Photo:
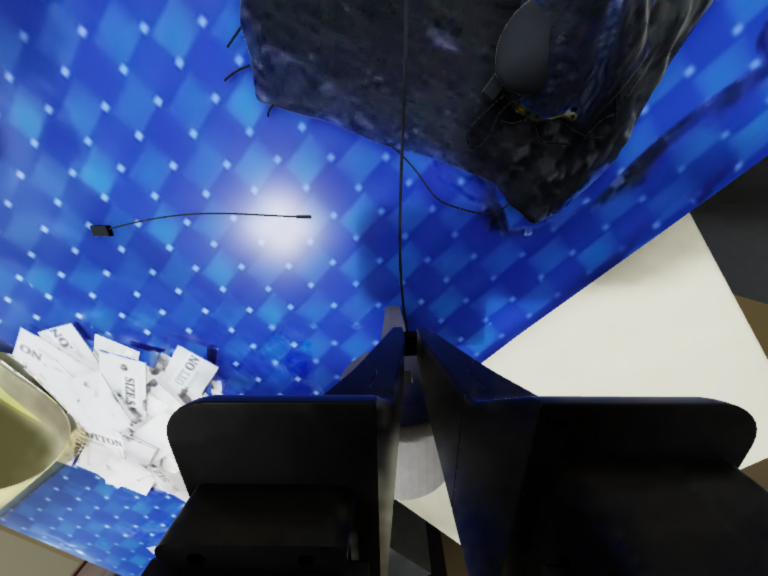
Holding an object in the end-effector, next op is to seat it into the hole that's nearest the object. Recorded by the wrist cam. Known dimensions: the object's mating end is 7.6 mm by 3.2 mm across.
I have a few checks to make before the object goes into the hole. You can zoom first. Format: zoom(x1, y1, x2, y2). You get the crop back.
zoom(340, 270, 480, 410)
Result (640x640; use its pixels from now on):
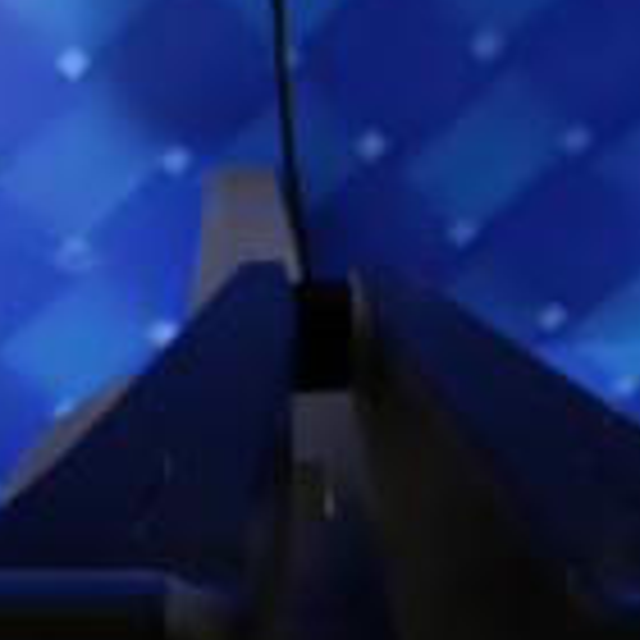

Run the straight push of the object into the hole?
Not yet. Tilt the object's rear end 3 degrees left and 8 degrees to the far side, pivoting on its leading end. Roll it 2 degrees clockwise, as seen from its rear end. Shift the object 6 mm left and 2 mm to the near side. Then push it straight in.

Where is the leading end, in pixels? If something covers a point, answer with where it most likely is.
(316, 383)

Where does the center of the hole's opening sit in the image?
(263, 492)

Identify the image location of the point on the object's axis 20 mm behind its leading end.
(323, 209)

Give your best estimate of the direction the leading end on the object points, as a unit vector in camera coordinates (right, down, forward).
[0.02, 0.88, 0.48]

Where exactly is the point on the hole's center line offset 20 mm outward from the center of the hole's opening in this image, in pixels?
(252, 312)

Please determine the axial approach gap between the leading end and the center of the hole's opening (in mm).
11 mm

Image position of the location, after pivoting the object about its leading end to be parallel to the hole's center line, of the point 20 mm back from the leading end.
(308, 192)

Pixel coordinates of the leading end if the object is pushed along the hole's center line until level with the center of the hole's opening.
(319, 476)
